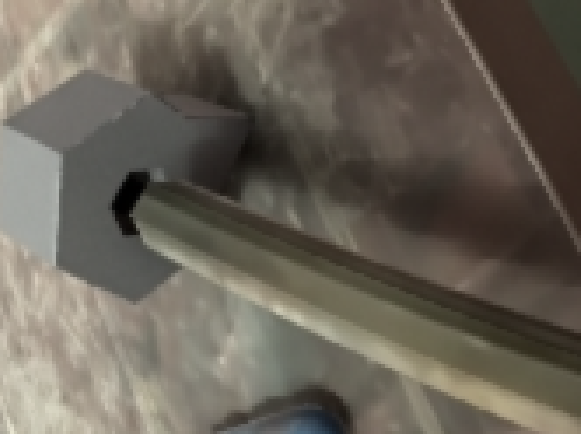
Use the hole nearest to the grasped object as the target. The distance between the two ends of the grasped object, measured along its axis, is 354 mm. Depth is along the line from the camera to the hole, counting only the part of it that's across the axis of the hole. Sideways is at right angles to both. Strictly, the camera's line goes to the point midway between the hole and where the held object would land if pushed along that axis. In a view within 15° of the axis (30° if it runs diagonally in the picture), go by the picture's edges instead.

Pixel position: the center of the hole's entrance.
(143,202)

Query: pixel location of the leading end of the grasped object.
(159,209)

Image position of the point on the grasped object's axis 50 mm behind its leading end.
(275,264)

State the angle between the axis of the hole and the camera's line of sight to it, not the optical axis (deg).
39°

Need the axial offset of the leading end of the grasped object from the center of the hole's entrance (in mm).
10.4 mm

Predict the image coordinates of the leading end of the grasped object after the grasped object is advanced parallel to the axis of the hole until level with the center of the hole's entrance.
(139,199)

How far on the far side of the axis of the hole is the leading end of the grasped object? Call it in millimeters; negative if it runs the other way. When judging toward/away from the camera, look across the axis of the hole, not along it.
-1.7
